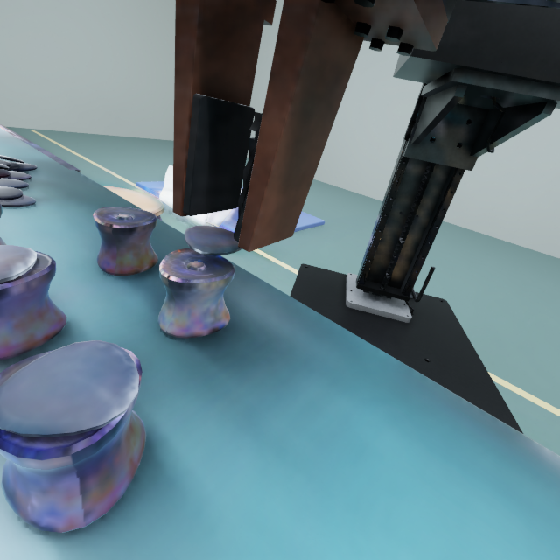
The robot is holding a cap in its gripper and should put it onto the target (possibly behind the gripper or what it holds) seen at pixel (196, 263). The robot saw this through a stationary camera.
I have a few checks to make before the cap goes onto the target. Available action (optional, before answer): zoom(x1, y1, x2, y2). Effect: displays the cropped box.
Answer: zoom(130, 160, 320, 350)
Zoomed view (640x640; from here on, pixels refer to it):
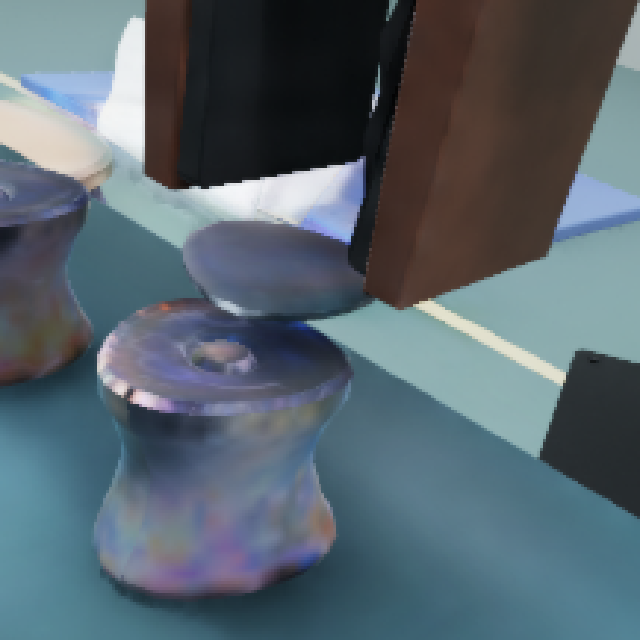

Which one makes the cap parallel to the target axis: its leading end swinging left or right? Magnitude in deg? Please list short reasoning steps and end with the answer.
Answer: Leading end at (282, 274)
10 mm back along its center line: (293, 177)
If it were straight, that would be at (290, 175)
The difference has a component of 2.9 px right
At about 11.02 px/mm, that's 2.9 / 11.02 = 0.3 mm
Its top leans asin(0.3 / 10) = 2° that way, so its leading end points left
=> right, 2°

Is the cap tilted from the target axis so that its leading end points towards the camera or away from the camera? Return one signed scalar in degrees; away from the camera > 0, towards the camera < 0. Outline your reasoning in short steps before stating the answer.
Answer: Leading end at (282, 274)
10 mm back along its center line: (293, 177)
If it were straight, that would be at (290, 175)
The difference has a component of 1.6 px towards the camera
At about 3.26 px/mm, that's 1.6 / 3.26 = 0.5 mm
Its top leans asin(0.5 / 10) = 3° that way, so its leading end points away from the camera
=> 3

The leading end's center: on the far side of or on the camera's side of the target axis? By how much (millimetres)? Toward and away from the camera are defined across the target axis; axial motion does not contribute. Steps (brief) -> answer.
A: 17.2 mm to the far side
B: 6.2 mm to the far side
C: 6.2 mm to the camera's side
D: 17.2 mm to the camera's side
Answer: Leading end at (282, 274), target at (224, 349)
Gap along the axis ≈ 5.6 mm
Pushed straight on, it lands at (277, 325)
Its miss has a component of 27.8 px away from the camera
Scale that way ≈ 4.51 px/mm
Offset = 27.8 / 4.51 = 6.2 mm
=> B

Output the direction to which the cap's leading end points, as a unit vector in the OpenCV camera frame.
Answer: [-0.22, 0.84, 0.50]
